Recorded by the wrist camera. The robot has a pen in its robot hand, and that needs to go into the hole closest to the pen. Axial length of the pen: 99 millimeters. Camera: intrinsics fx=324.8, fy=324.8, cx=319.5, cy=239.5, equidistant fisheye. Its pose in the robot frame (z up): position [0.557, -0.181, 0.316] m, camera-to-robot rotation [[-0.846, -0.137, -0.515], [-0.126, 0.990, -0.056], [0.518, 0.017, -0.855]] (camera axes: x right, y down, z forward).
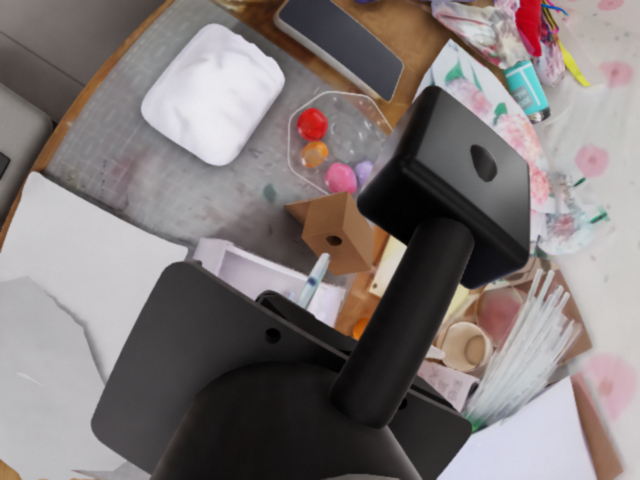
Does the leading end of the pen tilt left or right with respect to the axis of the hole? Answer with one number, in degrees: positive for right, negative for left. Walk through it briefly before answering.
Leading end at [327, 255]
30 mm back along its center line: [309, 289]
If it were straight, that would be at [319, 293]
The difference has a component of 11.1 px left
At about 1.6 px/mm, that's 11.1 / 1.6 = 6.9 mm
Its tail end leans asin(6.9 / 30) = 13° that way, so its leading end points right
Answer: 13
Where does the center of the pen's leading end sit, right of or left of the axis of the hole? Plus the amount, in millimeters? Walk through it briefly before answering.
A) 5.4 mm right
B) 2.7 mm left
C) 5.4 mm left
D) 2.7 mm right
Leading end at [327, 255], hole at [333, 240]
Gap along the axis ≈ 8.3 mm
Pushed straight in, it lands at [328, 245]
Its miss has a component of 4.0 px left
Scale that way ≈ 1.47 px/mm
Offset = 4.0 / 1.47 = 2.7 mm
Answer: B
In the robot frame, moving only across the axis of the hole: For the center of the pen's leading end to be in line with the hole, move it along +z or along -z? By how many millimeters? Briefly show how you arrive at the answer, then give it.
Move right ≈ 2.8 mm, along [-0.84, 0.05, 0.54]
Move farther from the camera ≈ -5.8 mm, along [-0.43, 0.55, -0.71]
z: 2.8 × 0.54 + -5.8 × -0.71 = 5.6 mm
Answer: +z, 5.6 mm
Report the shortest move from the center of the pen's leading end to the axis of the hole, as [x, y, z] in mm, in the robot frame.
[0.2, -3.1, 5.7]
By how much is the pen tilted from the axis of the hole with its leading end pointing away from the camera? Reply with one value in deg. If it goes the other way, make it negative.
3
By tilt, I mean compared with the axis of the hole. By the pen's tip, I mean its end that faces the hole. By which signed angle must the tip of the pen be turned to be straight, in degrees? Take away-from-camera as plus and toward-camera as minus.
-3°
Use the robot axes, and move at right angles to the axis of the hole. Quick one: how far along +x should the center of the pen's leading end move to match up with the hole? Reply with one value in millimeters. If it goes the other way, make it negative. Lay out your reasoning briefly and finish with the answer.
Move right ≈ 2.8 mm, along [-0.84, 0.05, 0.54]
Move farther from the camera ≈ -5.8 mm, along [-0.43, 0.55, -0.71]
x: 2.8 × -0.84 + -5.8 × -0.43 = 0.1 mm
Answer: 0.1
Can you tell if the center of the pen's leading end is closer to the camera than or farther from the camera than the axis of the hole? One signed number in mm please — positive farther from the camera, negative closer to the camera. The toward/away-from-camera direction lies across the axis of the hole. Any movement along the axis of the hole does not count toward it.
5.8
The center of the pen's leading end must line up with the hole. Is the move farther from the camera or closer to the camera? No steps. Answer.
closer
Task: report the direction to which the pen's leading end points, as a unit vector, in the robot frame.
[-0.54, -0.77, -0.34]
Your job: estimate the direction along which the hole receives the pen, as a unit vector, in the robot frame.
[-0.34, -0.83, -0.44]
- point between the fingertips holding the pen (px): [280, 344]
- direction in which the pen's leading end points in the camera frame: [0.38, -0.69, 0.61]
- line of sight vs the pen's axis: 54°
